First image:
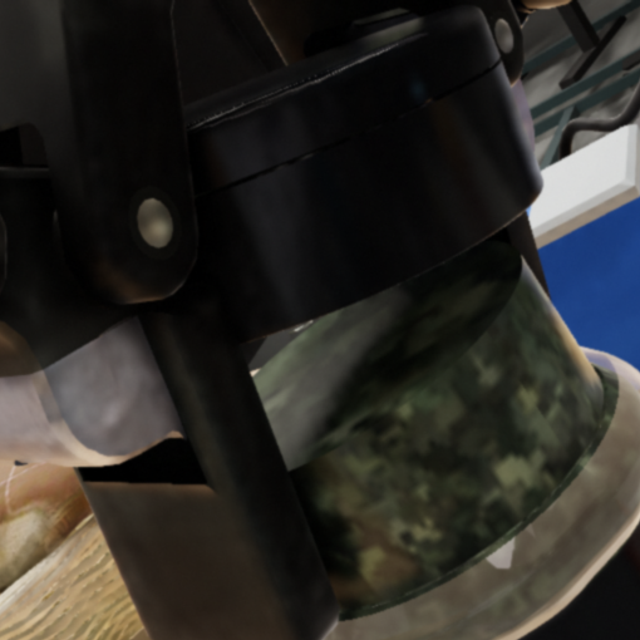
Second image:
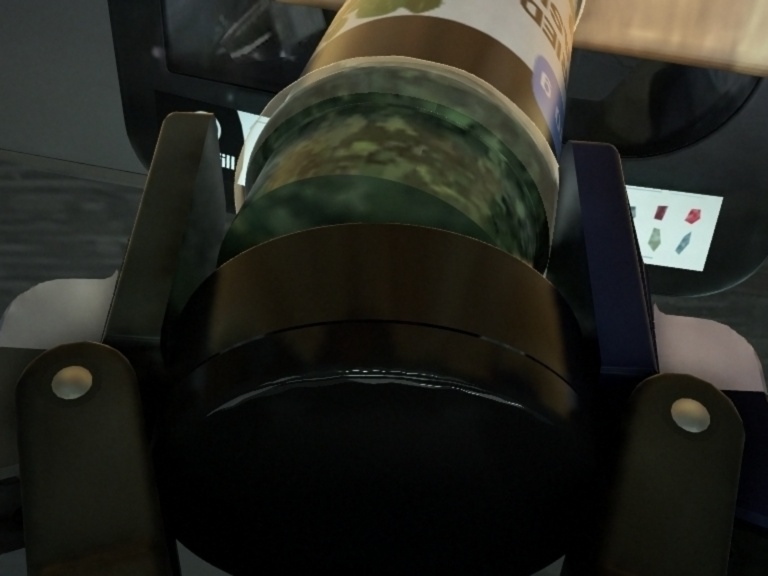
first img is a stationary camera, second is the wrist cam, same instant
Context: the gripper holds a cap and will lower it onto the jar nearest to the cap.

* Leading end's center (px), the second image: (378, 368)
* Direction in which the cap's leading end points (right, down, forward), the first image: [0.35, 0.90, 0.28]
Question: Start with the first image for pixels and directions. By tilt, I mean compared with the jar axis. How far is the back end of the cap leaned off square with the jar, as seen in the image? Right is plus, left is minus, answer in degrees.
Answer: 13°
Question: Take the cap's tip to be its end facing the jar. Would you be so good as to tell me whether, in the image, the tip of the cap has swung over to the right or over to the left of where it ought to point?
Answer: It has swung 13° over to the left.
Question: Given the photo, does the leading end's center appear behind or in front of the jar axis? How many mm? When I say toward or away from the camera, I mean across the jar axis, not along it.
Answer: 2.3 mm behind
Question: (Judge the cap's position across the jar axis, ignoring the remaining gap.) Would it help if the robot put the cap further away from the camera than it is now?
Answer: No
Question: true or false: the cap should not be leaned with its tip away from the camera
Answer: false
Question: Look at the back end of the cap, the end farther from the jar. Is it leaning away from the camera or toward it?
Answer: Away
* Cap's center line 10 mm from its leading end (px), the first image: (287, 175)
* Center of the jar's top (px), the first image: (356, 356)
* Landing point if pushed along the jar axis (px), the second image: (393, 316)
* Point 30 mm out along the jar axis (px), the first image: (189, 121)
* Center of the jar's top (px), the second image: (367, 309)
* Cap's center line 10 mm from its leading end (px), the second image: (376, 436)
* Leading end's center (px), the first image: (323, 263)
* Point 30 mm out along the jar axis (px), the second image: (307, 489)
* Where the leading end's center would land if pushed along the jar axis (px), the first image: (373, 336)
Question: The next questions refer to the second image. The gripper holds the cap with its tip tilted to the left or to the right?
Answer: The tip is tilted to the left.
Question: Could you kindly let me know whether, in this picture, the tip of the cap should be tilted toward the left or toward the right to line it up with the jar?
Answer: The tip should be tilted toward the right.
